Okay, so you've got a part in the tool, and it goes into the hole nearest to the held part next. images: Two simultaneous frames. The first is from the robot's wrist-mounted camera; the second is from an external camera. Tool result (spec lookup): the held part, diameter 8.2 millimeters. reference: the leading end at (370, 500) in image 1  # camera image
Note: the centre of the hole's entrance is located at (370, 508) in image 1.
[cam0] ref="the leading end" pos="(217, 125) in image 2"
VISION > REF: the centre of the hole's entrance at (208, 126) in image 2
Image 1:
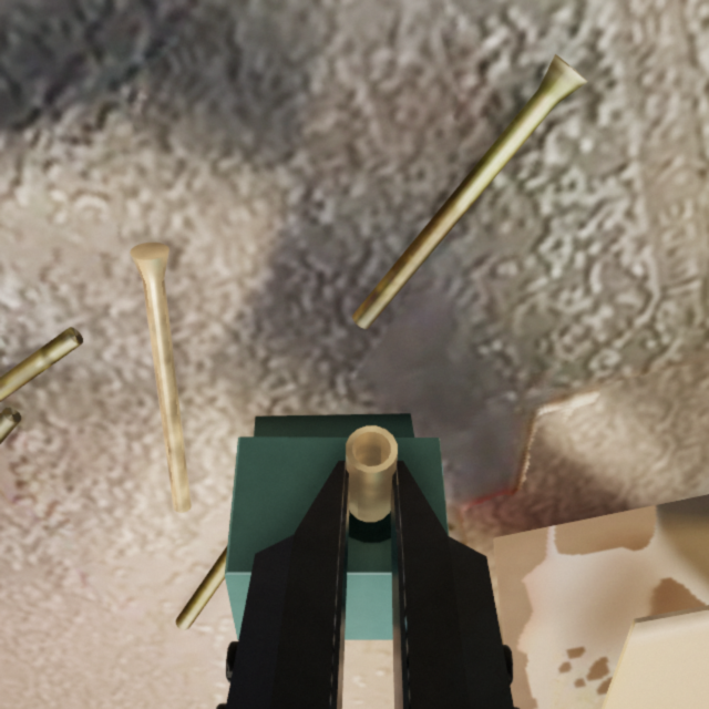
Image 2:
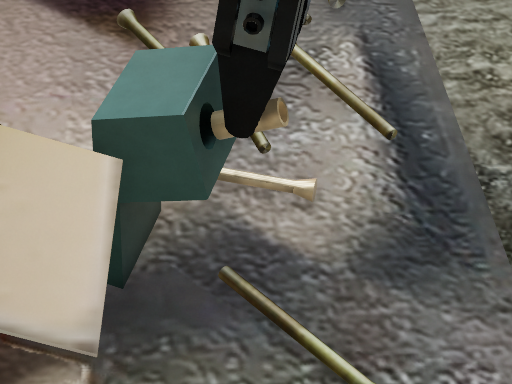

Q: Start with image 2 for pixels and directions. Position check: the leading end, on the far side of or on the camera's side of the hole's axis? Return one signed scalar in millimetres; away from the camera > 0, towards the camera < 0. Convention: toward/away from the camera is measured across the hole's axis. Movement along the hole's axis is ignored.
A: 0

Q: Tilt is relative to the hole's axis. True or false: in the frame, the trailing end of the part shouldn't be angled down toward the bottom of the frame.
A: False

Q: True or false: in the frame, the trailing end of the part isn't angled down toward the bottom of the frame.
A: True

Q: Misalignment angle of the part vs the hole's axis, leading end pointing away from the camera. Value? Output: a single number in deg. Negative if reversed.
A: 3
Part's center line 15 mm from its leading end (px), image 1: (371, 464)
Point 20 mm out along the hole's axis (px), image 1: (375, 445)
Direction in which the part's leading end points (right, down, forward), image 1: [0.00, 0.54, 0.84]
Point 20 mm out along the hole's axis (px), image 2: (273, 122)
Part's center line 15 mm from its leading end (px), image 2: (264, 115)
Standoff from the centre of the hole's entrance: 3 mm
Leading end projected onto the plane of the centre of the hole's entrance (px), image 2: (208, 126)
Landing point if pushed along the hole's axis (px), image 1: (369, 508)
